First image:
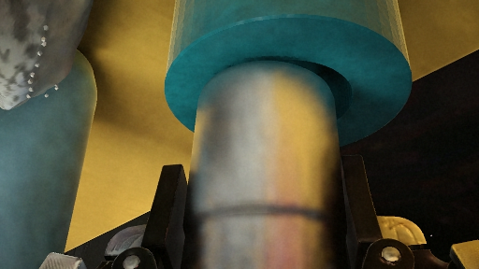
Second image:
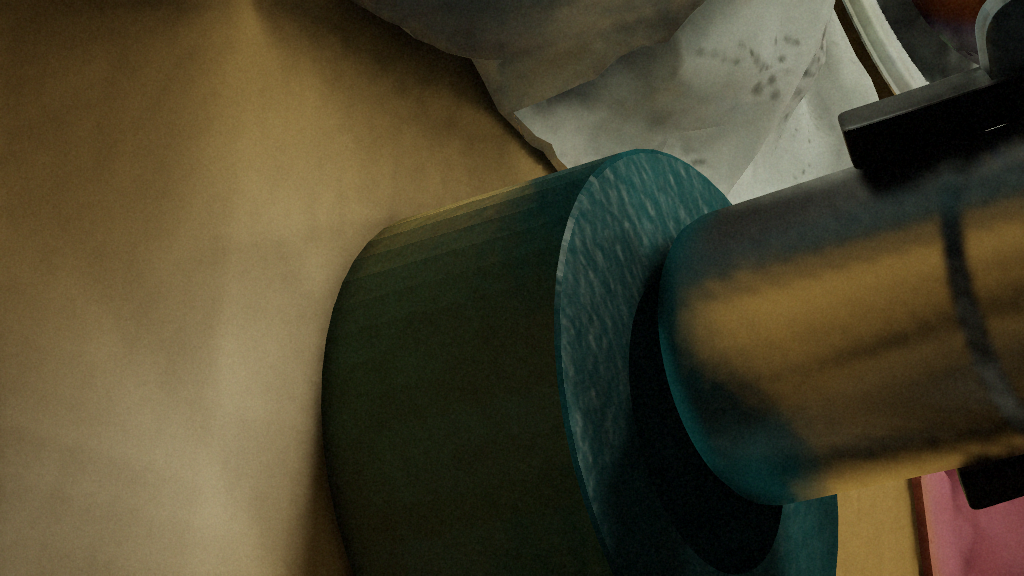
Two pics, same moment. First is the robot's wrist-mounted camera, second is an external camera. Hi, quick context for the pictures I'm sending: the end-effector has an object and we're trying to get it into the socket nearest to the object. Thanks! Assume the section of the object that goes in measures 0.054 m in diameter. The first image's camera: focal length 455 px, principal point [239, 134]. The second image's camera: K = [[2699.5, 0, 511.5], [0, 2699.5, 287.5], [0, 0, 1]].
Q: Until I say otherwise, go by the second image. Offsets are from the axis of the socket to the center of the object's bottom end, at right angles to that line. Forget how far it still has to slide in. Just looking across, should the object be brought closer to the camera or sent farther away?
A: closer
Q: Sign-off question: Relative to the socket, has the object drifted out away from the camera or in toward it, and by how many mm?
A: Out away from the camera, 6 mm
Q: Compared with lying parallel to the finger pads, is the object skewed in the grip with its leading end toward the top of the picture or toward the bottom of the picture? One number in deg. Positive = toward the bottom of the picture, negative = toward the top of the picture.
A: +2
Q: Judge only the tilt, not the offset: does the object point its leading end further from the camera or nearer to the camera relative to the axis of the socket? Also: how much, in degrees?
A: 0°
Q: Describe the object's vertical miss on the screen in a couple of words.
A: Too far up
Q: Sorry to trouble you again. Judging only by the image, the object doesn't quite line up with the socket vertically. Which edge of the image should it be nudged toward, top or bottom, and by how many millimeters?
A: Bottom, 9 mm
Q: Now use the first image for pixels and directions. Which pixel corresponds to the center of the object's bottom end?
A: [265, 96]
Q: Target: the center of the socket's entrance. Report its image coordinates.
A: [285, 101]
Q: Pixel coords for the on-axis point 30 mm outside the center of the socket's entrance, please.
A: [287, 167]
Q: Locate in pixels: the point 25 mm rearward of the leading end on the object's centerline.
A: [265, 152]
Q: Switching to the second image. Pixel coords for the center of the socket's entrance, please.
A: [709, 420]
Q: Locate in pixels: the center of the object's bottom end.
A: [722, 364]
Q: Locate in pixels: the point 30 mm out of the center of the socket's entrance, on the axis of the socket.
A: [862, 384]
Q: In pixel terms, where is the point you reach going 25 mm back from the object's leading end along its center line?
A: [848, 331]
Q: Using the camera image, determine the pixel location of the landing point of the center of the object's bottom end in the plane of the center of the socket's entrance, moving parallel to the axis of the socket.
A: [711, 367]
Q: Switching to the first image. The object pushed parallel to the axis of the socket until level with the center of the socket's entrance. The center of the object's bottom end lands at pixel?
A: [265, 92]
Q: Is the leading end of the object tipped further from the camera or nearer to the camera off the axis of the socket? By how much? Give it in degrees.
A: 1° further
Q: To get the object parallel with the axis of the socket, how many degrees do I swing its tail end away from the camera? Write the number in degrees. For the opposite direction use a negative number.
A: +1
